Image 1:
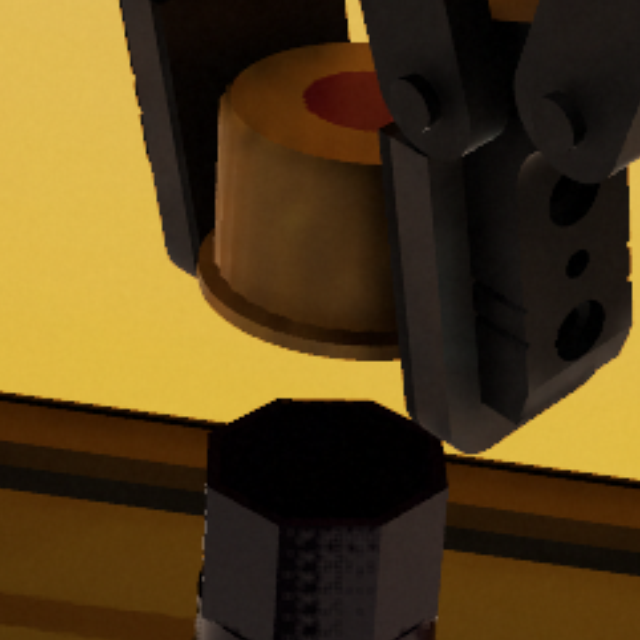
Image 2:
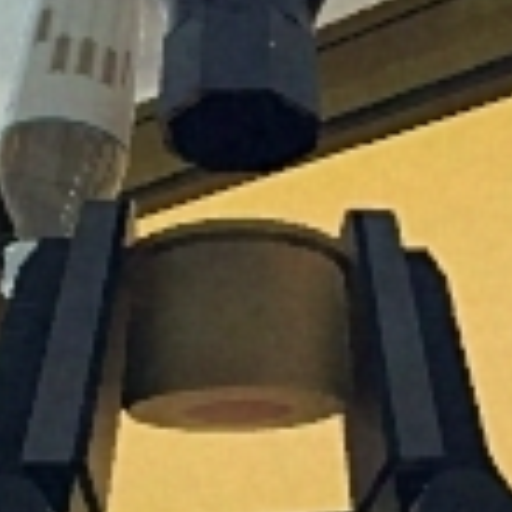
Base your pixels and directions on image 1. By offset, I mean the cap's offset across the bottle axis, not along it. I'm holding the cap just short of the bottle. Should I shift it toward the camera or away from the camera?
I should shift it toward the camera.
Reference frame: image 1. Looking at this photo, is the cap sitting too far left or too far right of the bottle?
It's sitting too far right.
